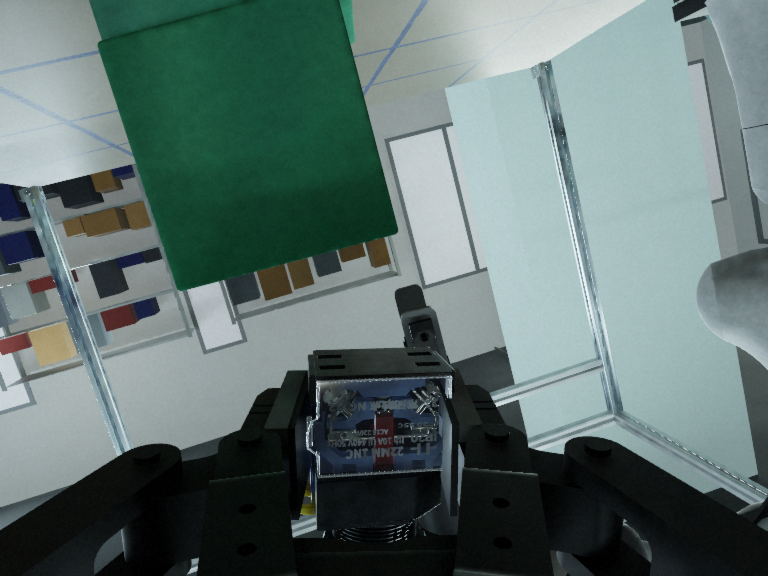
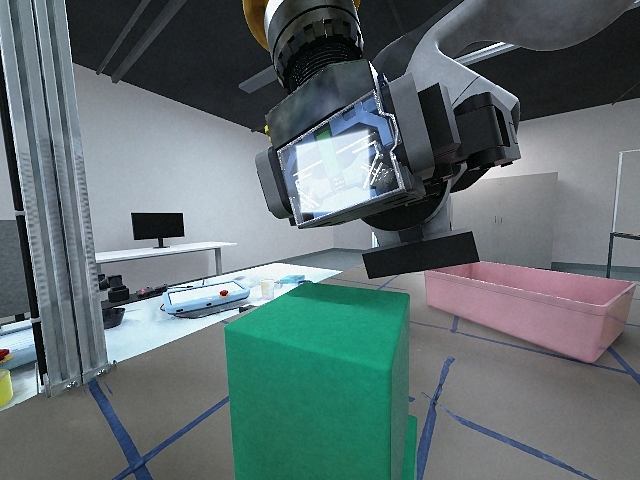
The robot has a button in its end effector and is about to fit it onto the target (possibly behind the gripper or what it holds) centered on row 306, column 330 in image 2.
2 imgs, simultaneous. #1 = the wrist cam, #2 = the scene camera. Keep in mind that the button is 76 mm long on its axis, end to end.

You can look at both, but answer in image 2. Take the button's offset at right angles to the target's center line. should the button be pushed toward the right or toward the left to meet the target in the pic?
toward the left
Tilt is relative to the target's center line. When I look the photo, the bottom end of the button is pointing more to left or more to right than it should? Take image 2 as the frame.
right
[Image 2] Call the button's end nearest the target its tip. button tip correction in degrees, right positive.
-14
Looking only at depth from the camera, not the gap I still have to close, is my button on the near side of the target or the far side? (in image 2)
It's on the near side.
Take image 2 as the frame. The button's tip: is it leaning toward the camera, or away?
toward
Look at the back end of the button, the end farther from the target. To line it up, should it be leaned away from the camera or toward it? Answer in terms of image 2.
Toward it
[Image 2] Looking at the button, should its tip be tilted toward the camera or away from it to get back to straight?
away
